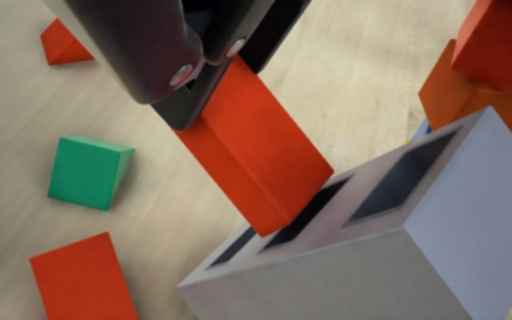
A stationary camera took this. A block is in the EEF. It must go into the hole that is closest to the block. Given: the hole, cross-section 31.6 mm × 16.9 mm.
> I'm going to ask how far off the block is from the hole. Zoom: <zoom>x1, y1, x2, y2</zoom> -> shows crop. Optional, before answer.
<zoom>160, 30, 390, 260</zoom>
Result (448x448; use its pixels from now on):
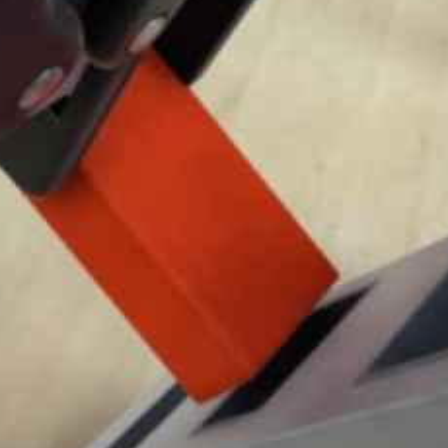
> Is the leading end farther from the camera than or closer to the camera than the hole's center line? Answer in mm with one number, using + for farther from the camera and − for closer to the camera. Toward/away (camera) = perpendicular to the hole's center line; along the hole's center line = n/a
0.0
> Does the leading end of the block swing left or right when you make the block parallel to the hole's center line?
left
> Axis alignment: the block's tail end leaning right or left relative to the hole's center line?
left
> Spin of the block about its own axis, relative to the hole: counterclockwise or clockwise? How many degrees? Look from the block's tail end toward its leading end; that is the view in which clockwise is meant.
counterclockwise, 8 degrees
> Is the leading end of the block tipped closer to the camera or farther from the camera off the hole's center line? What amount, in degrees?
closer, 1 degree
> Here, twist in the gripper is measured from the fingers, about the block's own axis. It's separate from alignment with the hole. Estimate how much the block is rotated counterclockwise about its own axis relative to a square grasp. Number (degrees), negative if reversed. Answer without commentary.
+9
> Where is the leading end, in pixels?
(272, 339)
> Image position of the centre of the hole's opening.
(286, 356)
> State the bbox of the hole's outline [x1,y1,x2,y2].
[197, 285, 372, 428]
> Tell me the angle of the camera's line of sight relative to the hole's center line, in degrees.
78 degrees
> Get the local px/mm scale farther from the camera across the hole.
1.4
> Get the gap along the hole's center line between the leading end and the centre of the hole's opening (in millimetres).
3.4 mm
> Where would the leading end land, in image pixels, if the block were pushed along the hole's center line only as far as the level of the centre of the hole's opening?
(285, 356)
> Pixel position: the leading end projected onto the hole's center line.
(273, 339)
